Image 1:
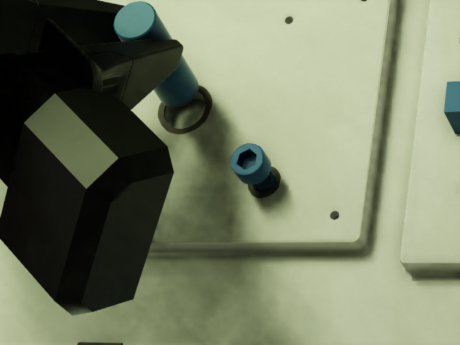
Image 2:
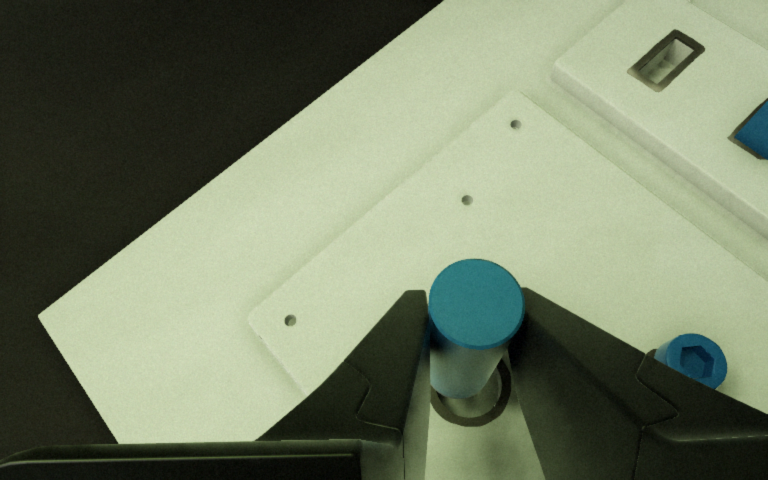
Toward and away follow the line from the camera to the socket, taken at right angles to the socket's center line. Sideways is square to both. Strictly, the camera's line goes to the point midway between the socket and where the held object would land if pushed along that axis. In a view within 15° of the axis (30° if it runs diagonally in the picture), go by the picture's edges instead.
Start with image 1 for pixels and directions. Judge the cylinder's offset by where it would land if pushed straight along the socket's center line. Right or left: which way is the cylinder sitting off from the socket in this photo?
right
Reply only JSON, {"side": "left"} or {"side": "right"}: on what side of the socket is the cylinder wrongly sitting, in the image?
{"side": "right"}
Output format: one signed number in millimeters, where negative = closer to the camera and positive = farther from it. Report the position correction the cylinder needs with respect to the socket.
-3.3
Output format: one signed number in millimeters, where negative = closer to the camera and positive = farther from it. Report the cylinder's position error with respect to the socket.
3.3
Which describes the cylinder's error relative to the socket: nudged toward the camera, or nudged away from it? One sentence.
It's nudged away from the camera.
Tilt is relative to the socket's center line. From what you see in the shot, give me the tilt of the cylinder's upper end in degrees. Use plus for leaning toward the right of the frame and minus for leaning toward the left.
4°
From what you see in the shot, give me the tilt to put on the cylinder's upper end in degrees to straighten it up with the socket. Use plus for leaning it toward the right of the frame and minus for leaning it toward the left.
-4°
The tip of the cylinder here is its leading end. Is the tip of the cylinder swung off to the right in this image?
No.
